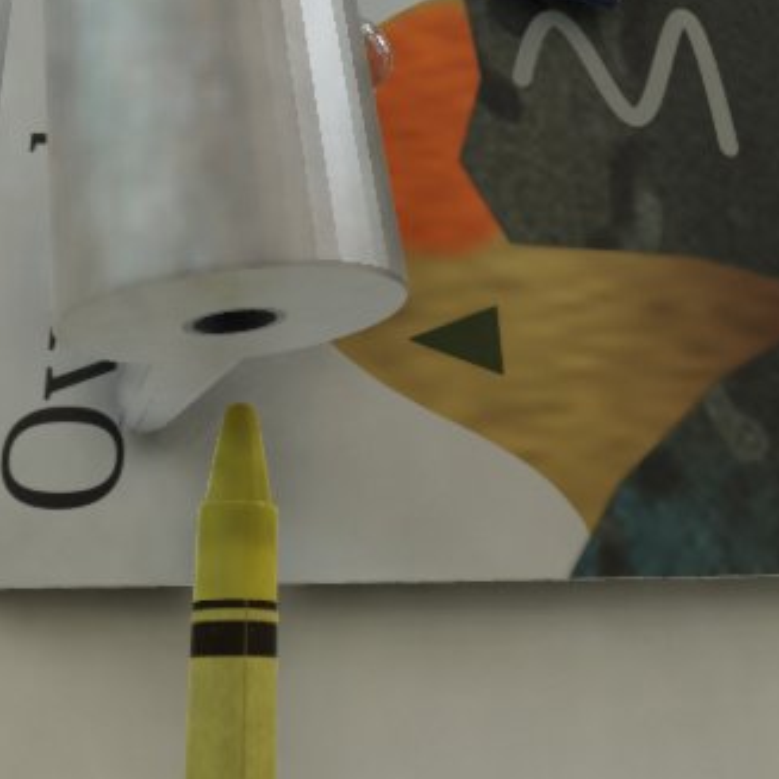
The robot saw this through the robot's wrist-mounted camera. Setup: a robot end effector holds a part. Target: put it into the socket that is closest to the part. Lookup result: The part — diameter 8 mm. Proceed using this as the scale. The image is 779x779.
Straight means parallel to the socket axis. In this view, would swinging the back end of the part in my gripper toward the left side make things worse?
Yes
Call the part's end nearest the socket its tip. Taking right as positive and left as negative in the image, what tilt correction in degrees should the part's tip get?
-8°
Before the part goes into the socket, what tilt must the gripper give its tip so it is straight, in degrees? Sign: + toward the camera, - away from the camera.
+6°
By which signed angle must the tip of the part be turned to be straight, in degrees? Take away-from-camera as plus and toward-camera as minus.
-6°
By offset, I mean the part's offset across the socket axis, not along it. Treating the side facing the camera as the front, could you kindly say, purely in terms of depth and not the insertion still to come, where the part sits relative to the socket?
Behind it
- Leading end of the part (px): [240, 403]
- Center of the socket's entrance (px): [234, 322]
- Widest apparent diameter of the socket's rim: 86 px
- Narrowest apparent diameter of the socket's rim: 21 px
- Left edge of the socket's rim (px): [191, 327]
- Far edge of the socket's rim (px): [235, 332]
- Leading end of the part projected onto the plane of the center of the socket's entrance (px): [233, 332]
